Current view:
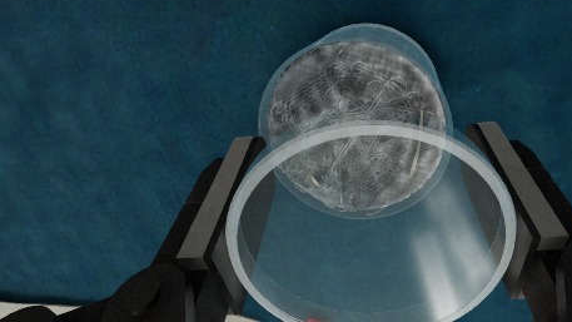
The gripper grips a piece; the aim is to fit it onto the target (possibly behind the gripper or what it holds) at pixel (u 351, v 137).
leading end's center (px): [370, 225]
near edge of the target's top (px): [373, 39]
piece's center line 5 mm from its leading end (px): [371, 243]
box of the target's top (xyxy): [256, 38, 453, 220]
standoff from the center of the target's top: 25 mm
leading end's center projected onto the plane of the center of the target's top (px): [378, 168]
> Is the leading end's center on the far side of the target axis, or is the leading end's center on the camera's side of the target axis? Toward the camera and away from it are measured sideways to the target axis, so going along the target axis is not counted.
far side
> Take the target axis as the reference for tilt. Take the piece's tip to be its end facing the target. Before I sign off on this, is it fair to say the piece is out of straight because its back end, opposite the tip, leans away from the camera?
Yes
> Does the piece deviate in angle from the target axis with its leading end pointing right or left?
left
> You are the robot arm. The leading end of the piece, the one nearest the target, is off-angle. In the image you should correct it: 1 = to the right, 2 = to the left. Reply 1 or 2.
1
